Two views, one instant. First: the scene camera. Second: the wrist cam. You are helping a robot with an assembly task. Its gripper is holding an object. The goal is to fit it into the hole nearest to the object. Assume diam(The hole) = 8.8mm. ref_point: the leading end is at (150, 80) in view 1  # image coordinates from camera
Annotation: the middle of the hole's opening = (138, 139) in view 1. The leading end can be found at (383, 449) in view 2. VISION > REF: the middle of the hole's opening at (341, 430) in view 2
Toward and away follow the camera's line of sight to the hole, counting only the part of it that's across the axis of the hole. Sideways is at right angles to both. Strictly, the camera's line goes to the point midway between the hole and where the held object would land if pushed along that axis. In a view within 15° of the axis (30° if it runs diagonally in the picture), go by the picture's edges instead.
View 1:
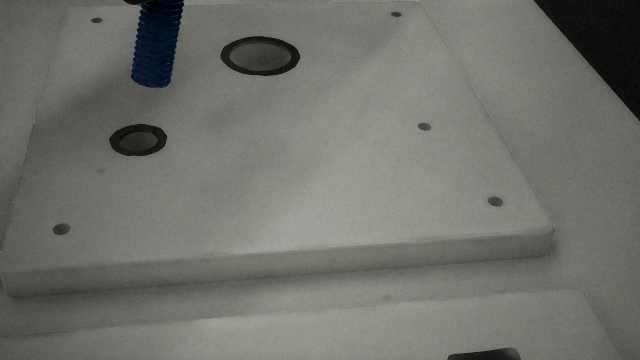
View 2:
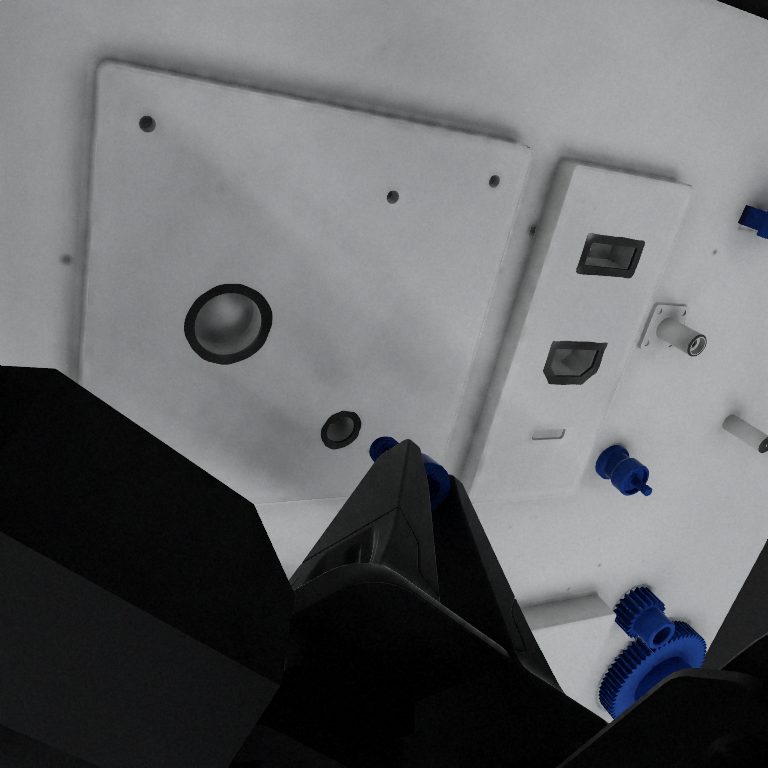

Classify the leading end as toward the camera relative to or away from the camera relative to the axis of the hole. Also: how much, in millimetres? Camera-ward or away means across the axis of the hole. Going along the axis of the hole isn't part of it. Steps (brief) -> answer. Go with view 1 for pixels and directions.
View 1: leading end at (150, 80), hole at (138, 139)
View 2: leading end at (383, 449), hole at (341, 430)
Let g be the gap along the axis, d the offset away from view 1's camera, and s the offset to the right in view 1
s ≈ 4.0 mm
In view 1 it looks 12.2 mm out along the axis: 0.82 g + 0.58 d - 0.01 s = 12.2
In view 2 it looks 11.2 mm out along the axis: 0.63 g - 0.47 d - 0.62 s = 11.2
Solving: g = 18.2 mm, d = -4.7 mm
So: 4.7 mm toward
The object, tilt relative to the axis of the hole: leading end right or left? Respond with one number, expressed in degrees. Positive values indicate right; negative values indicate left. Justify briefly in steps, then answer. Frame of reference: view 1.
Leading end at (150, 80)
10 mm back along its center line: (157, 36)
If it were straight, that would be at (146, 37)
The difference has a component of 11.8 px right
At about 5.01 px/mm, that's 11.8 / 5.01 = 2.4 mm
Its tail end leans asin(2.4 / 10) = 14° that way, so its leading end points left
So: -14
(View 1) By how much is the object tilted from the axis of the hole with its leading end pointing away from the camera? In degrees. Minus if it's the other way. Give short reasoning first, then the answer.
Leading end at (150, 80)
10 mm back along its center line: (157, 36)
If it were straight, that would be at (146, 37)
The difference has a component of 1.9 px away from the camera
At about 2.33 px/mm, that's 1.9 / 2.33 = 0.8 mm
Its tail end leans asin(0.8 / 10) = 5° that way, so its leading end points toward the camera
So: -5
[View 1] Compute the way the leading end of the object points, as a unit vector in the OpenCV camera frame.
[-0.26, 0.83, 0.49]
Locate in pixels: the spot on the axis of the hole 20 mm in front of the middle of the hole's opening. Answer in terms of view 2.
(368, 467)
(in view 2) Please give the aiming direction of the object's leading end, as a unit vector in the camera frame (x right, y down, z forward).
[-0.37, -0.24, 0.90]
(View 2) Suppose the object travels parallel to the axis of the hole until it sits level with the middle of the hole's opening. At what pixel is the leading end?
(357, 416)
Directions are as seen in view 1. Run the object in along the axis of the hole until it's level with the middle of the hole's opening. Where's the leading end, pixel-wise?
(157, 149)
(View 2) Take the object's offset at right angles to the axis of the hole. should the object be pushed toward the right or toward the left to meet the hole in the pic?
toward the left
